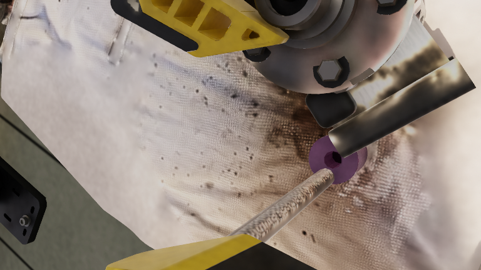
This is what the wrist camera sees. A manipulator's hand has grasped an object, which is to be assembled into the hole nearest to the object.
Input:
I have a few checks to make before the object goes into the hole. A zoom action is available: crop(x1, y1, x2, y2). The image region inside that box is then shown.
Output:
crop(280, 130, 380, 230)
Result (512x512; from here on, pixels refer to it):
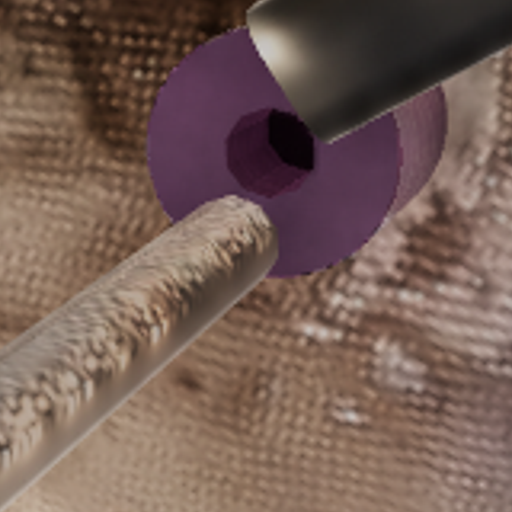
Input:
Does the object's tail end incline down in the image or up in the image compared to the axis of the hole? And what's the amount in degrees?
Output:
3° down
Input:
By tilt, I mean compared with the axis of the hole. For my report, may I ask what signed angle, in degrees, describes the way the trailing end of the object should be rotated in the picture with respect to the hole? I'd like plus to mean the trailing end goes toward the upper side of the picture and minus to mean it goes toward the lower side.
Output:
+3°
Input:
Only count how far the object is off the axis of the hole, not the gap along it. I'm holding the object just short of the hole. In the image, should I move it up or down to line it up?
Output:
up
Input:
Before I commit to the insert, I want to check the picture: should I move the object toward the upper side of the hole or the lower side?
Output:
Move it toward the upper side in the picture.
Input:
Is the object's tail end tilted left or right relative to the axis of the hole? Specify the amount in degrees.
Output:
2° left
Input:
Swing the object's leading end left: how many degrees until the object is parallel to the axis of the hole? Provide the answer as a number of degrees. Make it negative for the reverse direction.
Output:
2
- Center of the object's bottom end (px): (236, 238)
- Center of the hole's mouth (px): (269, 152)
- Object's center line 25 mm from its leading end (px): (178, 285)
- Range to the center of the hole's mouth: 29.3 cm
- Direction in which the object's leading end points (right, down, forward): [0.47, -0.13, 0.87]
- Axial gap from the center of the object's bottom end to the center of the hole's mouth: 25.4 mm
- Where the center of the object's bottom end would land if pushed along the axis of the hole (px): (281, 206)
